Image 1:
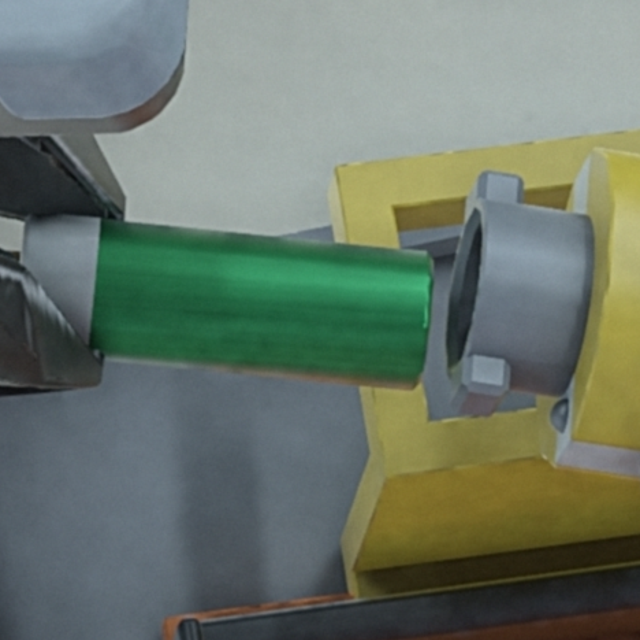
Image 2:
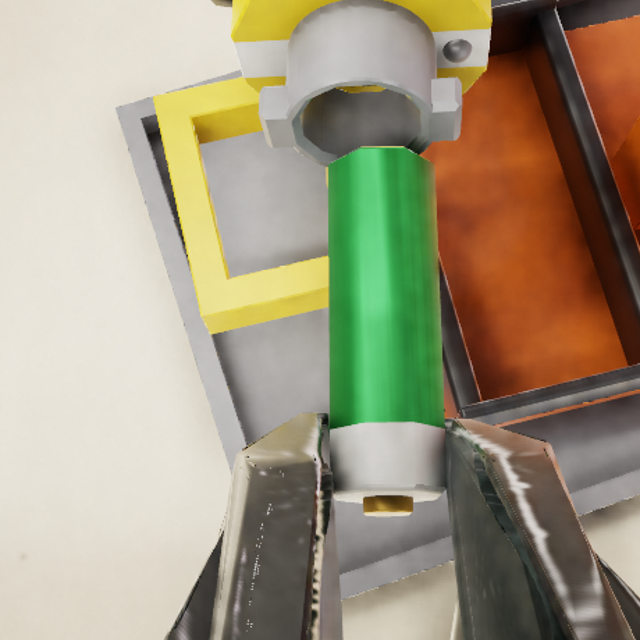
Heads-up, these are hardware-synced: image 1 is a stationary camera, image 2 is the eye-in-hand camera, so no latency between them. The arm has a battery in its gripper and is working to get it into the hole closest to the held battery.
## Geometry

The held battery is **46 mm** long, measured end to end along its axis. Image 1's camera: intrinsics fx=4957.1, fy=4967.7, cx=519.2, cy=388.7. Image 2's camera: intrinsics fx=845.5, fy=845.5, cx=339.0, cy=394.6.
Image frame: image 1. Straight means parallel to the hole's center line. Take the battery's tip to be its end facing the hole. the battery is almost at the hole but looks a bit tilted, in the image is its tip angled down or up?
its tip is angled up.
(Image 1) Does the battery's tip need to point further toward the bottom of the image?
Yes
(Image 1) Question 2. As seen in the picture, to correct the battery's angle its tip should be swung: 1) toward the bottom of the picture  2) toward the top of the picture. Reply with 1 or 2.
1
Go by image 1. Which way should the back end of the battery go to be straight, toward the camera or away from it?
Toward the camera, by 4°.
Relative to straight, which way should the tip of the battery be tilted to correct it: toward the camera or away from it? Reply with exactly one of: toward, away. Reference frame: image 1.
away
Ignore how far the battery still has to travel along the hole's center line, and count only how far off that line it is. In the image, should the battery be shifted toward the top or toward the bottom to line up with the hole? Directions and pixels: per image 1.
Toward the top
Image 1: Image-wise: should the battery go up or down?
Up
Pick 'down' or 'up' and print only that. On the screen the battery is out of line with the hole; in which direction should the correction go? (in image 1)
up
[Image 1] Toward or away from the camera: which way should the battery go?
Toward the camera
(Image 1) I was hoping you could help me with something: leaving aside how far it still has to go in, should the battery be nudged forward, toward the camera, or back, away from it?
forward
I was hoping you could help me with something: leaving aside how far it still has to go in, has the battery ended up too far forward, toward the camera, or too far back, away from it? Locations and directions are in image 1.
back
